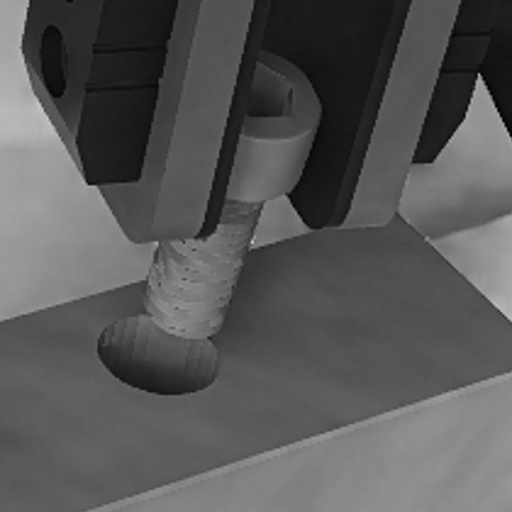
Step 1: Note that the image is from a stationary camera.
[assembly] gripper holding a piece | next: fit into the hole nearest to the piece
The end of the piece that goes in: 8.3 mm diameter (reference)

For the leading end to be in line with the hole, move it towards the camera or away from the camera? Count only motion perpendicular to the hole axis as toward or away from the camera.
towards
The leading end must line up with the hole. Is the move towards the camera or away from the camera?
towards
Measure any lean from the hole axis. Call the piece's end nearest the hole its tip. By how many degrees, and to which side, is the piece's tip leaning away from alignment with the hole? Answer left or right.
4.3 degrees, left
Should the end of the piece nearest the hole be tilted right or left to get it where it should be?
right
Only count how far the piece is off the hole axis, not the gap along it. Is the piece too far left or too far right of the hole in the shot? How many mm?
Right, 1 mm
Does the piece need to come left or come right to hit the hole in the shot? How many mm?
Left, 1 mm
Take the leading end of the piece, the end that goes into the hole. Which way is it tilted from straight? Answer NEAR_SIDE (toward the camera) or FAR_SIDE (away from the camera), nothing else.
FAR_SIDE
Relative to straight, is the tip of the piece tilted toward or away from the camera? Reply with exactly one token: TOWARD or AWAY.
AWAY
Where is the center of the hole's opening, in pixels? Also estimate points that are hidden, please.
[159, 354]
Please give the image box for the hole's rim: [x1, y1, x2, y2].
[97, 315, 221, 395]
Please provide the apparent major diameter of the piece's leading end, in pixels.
87 px
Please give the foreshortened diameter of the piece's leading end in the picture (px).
58 px
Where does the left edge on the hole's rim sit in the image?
[97, 341]
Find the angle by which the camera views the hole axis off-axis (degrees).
52.2 deg
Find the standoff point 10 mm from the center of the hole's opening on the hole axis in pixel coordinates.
[177, 272]
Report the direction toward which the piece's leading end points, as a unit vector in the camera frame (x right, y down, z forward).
[-0.31, 0.63, 0.71]
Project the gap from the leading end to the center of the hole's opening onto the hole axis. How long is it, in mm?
3 mm
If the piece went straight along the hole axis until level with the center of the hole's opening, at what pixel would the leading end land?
[176, 335]
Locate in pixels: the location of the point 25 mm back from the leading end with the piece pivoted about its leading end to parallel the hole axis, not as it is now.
[228, 95]
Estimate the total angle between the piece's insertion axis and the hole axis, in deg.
7.2 deg
